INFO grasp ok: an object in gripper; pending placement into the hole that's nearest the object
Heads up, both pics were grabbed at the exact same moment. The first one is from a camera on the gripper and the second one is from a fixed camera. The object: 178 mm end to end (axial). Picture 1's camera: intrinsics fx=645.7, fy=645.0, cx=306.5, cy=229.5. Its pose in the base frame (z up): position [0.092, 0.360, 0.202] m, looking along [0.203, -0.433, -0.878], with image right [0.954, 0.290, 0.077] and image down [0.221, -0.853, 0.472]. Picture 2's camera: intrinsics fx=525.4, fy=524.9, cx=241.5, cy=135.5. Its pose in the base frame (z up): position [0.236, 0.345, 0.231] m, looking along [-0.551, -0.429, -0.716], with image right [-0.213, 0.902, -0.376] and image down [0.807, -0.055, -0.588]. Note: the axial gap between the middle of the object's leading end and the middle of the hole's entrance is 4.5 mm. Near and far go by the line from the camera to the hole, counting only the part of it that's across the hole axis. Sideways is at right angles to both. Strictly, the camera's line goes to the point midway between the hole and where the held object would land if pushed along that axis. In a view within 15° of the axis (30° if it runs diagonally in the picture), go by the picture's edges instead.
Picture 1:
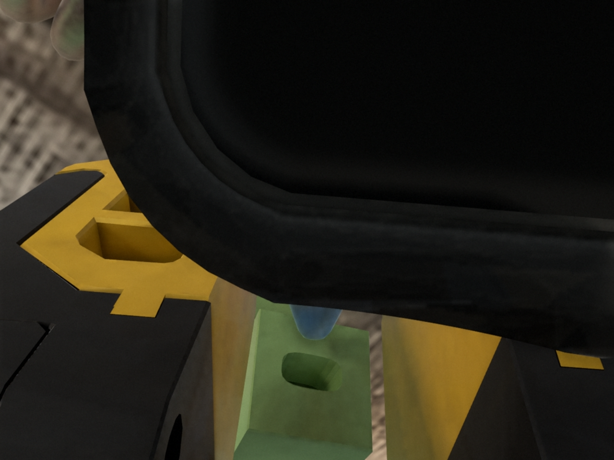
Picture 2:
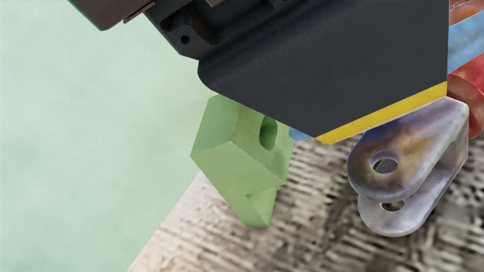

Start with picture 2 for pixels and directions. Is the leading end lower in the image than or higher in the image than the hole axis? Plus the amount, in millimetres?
lower, 3.6 mm

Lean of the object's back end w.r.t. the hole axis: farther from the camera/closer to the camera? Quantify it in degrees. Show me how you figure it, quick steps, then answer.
If it were straight, the object would be seen about 54° from end-on
It's seen about 67° from end-on
Its back end leans 67 - 54 = 13° farther from the camera, so its leading end points closer to the camera
Answer: farther, 13°

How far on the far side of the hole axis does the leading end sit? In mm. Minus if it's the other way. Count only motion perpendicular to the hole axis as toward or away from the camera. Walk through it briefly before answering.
Picture 2: leading end at (289, 135), hole at (268, 132)
Picture 1: leading end at (313, 335), hole at (312, 371)
Let g be the gap along the axis, d the offset away from picture 2's camera, and s the offset downward in picture 2
s ≈ 3.6 mm
In picture 2 it looks 6.8 mm out along the axis: 0.78 g + 0.62 d - 0.01 s = 6.8
In picture 1 it looks -4.0 mm across the axis (right is positive): -0.96 d + 0.29 s = -4.0
Solving: g = 4.6 mm, d = 5.3 mm
Answer: 5.3

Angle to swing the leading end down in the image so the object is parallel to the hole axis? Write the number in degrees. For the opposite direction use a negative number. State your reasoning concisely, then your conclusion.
Leading end at (289, 135)
50 mm back along its center line: (416, 66)
If it were straight, that would be at (417, 91)
The difference has a component of 24.0 px up in the image
At about 3.23 px/mm, that's 24.0 / 3.23 = 7.4 mm
Its back end leans asin(7.4 / 50) = 9° that way, so its leading end points down in the image
Answer: -9
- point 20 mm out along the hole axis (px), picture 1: (343, 323)
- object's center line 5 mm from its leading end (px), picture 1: (314, 321)
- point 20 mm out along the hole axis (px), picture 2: (312, 116)
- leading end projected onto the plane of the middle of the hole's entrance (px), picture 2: (280, 138)
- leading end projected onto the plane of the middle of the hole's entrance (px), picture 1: (307, 345)
